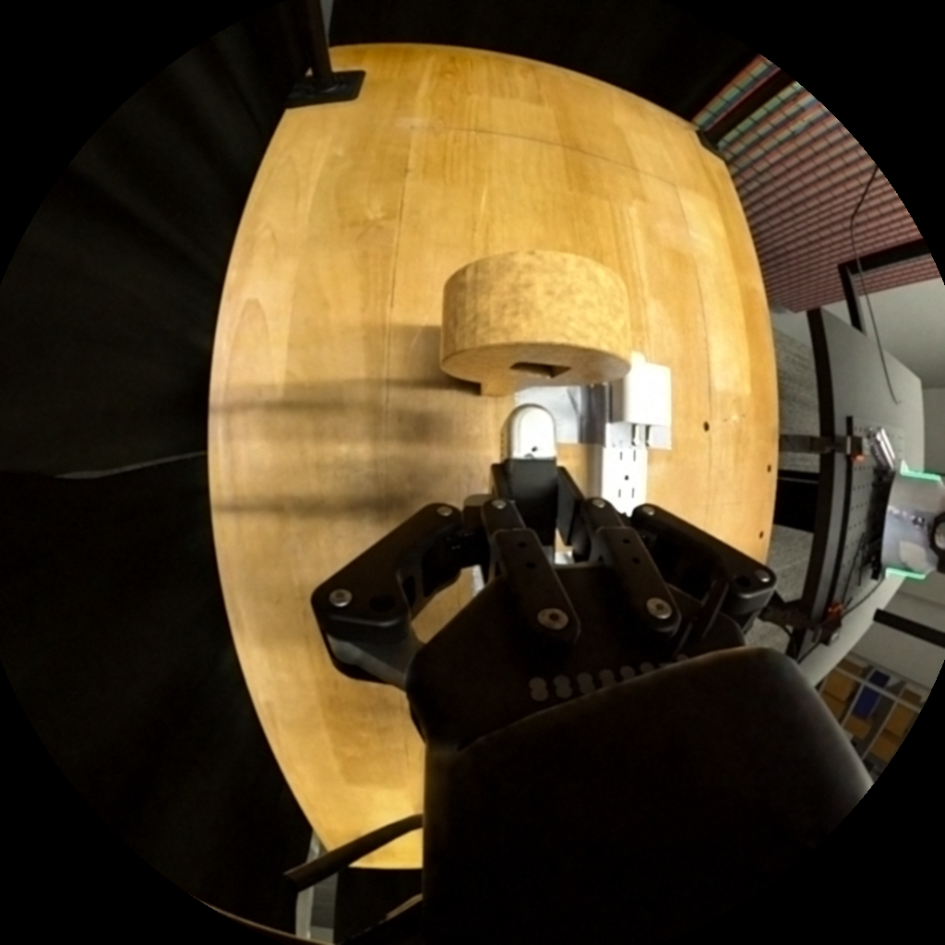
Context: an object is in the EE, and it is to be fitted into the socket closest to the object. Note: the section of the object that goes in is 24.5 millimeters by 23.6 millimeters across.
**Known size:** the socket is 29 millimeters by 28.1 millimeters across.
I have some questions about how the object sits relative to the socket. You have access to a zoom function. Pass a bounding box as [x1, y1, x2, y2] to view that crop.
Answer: [420, 300, 680, 560]
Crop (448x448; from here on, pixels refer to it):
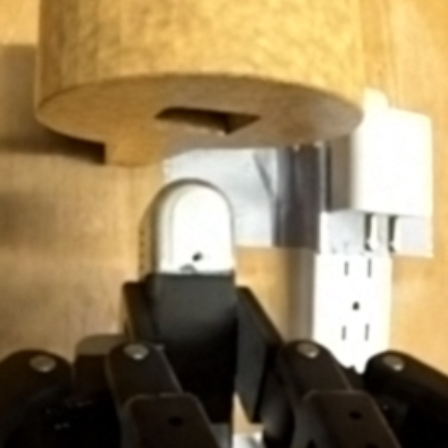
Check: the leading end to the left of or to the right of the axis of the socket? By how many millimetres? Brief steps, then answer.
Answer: Leading end at (184, 186), socket at (200, 121)
Gap along the axis ≈ 18.3 mm
Pushed straight in, it lands at (185, 121)
Its miss has a component of 15.5 px to the left
Scale that way ≈ 3.57 px/mm
Offset = 15.5 / 3.57 = 4.3 mm
So: 4.3 mm left
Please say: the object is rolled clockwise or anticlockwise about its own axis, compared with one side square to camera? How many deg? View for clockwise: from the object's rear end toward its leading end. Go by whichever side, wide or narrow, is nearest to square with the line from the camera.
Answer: 12 deg clockwise
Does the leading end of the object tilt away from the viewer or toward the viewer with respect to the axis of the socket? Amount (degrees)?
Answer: 9 deg away
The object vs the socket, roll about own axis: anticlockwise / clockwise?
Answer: anticlockwise
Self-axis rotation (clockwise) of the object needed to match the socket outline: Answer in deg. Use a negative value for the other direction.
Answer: 7
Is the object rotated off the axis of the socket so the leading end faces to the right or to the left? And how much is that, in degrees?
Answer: 1 deg left
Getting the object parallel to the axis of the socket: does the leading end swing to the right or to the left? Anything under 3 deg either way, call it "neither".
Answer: neither
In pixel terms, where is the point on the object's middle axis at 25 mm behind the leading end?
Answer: (185, 275)
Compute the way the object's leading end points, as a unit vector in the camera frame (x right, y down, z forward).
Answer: [0.02, -1.00, 0.08]
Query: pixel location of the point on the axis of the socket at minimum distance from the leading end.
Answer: (200, 186)
